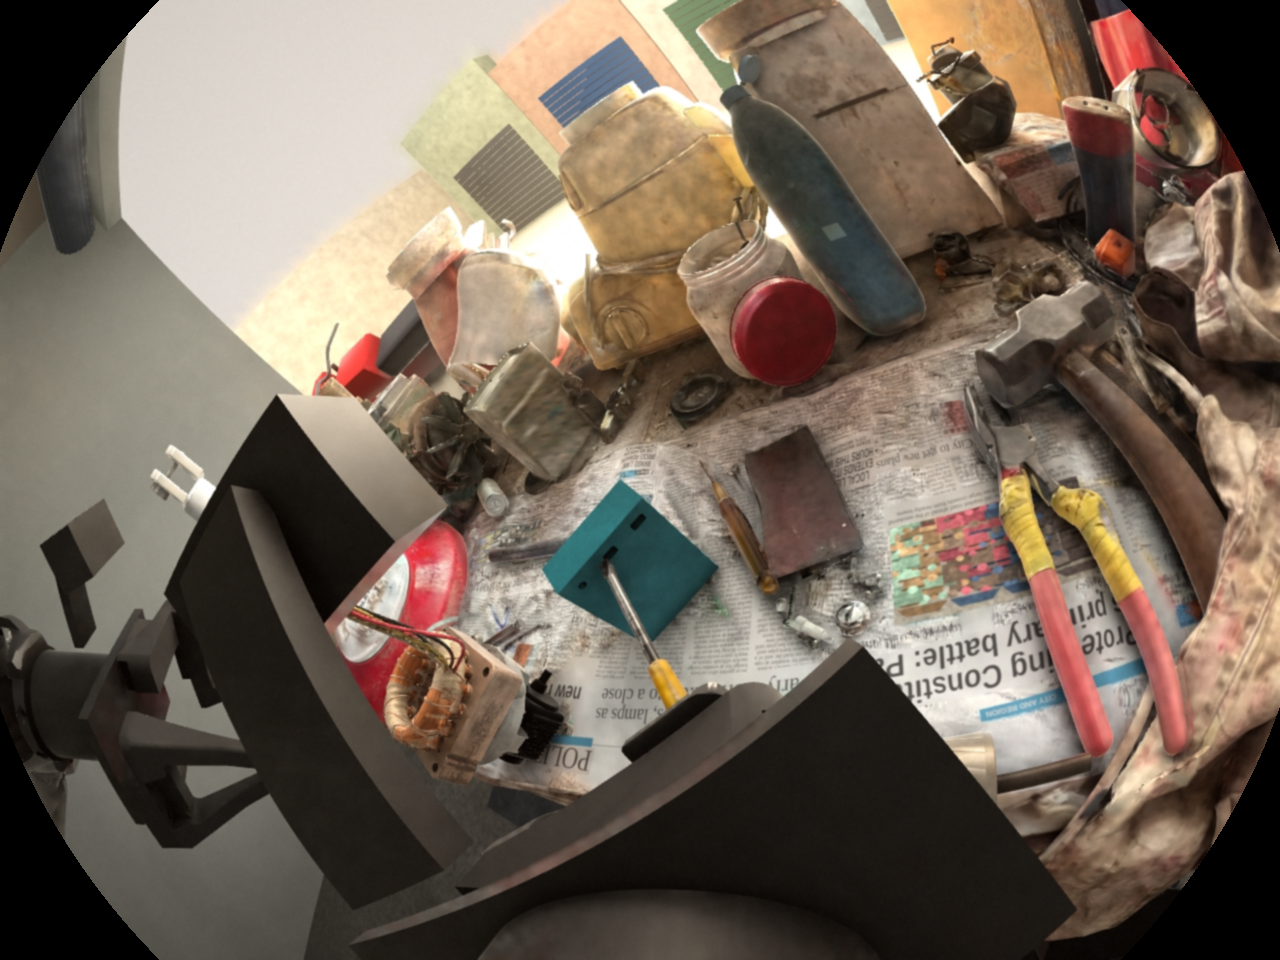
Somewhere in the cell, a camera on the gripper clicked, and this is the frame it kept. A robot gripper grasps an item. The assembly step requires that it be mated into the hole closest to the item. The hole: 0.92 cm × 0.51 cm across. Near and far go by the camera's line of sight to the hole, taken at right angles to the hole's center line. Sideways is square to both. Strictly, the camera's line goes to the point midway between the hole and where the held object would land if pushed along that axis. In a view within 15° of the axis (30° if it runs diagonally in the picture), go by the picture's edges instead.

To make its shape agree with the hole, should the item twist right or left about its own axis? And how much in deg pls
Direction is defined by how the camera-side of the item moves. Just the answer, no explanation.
Left, 7°
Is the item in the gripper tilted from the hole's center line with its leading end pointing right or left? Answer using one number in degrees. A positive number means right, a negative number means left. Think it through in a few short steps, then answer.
Leading end at (603, 561)
50 mm back along its center line: (640, 627)
If it were straight, that would be at (653, 619)
The difference has a component of 14.8 px left
At about 2.35 px/mm, that's 14.8 / 2.35 = 6.3 mm
Its back end leans asin(6.3 / 50) = 7° that way, so its leading end points right
=> 7
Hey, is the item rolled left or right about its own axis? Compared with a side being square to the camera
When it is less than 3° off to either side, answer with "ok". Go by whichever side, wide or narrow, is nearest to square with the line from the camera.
Left
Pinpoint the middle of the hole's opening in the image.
(610, 554)
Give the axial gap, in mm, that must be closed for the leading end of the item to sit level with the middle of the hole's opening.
1.9 mm
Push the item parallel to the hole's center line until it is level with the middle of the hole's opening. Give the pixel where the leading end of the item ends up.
(601, 559)
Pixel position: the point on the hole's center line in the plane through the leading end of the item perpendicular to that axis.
(611, 555)
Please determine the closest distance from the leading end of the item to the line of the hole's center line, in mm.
5.0 mm
